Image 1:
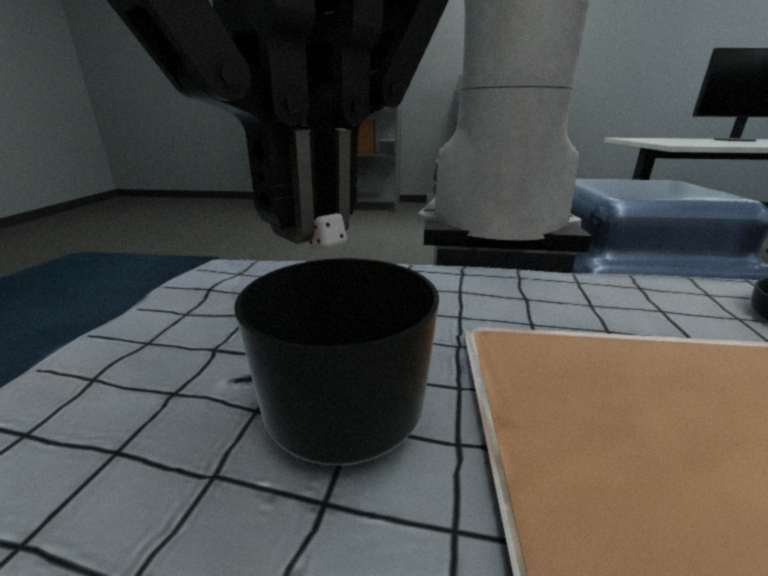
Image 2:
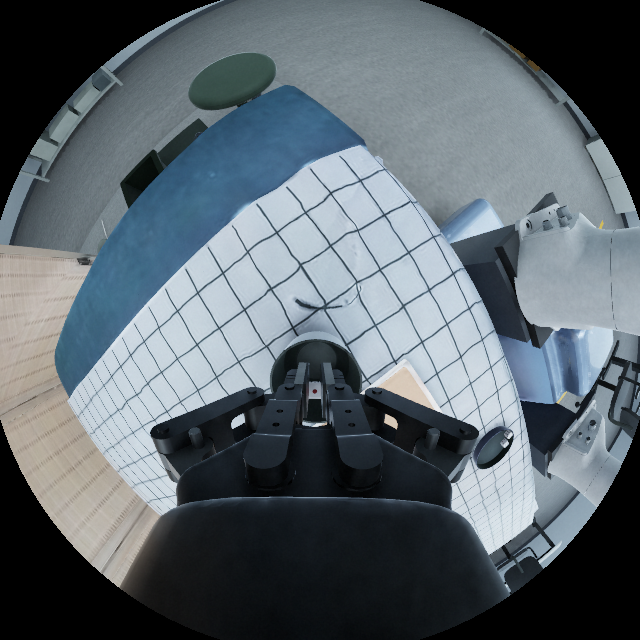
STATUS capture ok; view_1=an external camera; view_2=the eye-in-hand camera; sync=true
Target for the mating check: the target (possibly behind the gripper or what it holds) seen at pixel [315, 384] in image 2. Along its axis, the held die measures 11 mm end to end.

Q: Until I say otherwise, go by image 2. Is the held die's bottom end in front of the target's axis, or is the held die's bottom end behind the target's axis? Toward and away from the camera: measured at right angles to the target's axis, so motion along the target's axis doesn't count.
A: in front
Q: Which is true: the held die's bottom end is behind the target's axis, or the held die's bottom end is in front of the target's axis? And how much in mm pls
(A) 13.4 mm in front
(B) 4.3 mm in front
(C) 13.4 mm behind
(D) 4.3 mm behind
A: B
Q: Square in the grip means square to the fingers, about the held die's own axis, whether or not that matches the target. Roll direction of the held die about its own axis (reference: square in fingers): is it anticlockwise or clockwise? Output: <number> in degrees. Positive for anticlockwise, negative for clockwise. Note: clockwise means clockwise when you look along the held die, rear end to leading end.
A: 0
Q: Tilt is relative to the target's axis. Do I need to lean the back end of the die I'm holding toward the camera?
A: No.
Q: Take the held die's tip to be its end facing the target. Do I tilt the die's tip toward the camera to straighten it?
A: Yes.
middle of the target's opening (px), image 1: (339, 292)
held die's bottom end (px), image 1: (328, 246)
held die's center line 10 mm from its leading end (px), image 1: (323, 219)
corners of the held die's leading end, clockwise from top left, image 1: (308, 250), (331, 243), (349, 242), (325, 249)
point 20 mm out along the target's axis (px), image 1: (336, 242)
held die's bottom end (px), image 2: (314, 388)
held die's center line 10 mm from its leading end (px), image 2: (314, 391)
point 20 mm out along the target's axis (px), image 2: (315, 395)
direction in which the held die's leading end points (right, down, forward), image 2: [-0.01, 0.13, 0.99]
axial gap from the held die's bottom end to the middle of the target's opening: 17.6 mm
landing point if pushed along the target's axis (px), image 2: (315, 379)
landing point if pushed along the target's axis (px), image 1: (331, 289)
